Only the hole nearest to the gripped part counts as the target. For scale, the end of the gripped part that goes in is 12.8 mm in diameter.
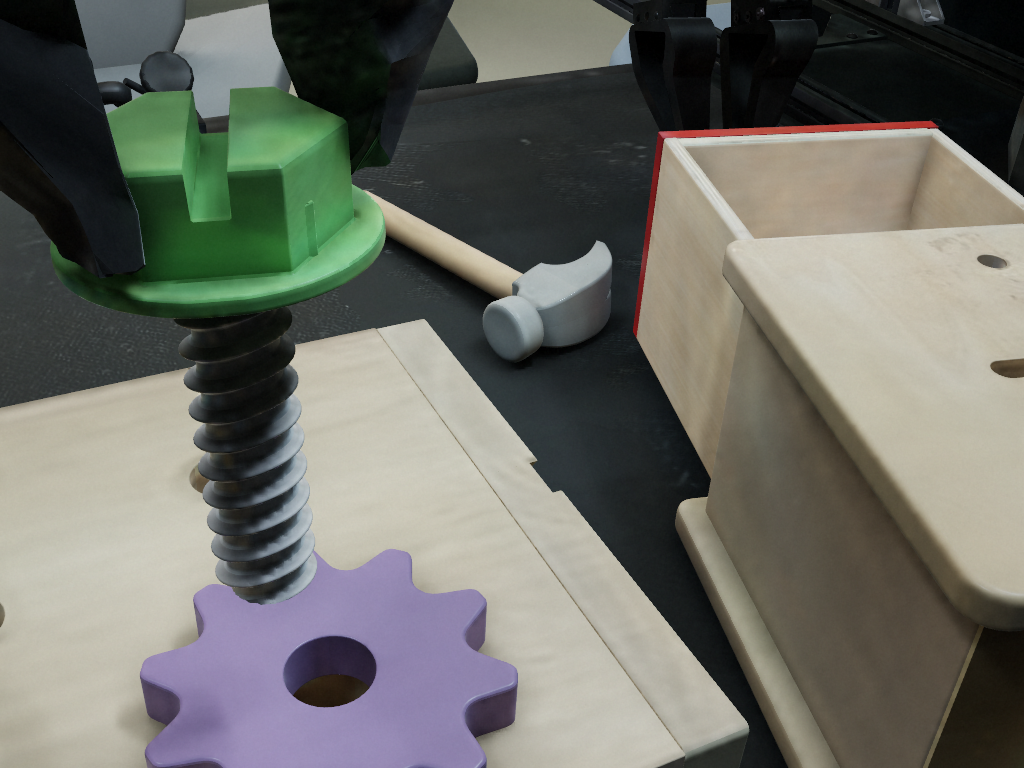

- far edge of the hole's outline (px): [326, 635]
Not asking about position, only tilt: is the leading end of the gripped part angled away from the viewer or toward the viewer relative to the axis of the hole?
toward
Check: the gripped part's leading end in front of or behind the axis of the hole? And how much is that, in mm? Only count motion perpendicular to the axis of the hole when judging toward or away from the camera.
4.7 mm in front
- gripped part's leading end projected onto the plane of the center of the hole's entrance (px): [286, 701]
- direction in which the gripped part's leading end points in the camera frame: [-0.01, 0.85, 0.53]
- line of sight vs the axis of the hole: 41°
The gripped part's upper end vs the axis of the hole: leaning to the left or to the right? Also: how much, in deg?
1° left
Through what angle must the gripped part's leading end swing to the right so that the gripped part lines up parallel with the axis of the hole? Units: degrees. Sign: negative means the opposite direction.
-1
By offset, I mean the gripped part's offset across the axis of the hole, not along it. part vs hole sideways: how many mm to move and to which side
6.4 mm, right
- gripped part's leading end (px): [273, 575]
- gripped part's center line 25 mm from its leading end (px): [252, 411]
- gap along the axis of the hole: 24.3 mm
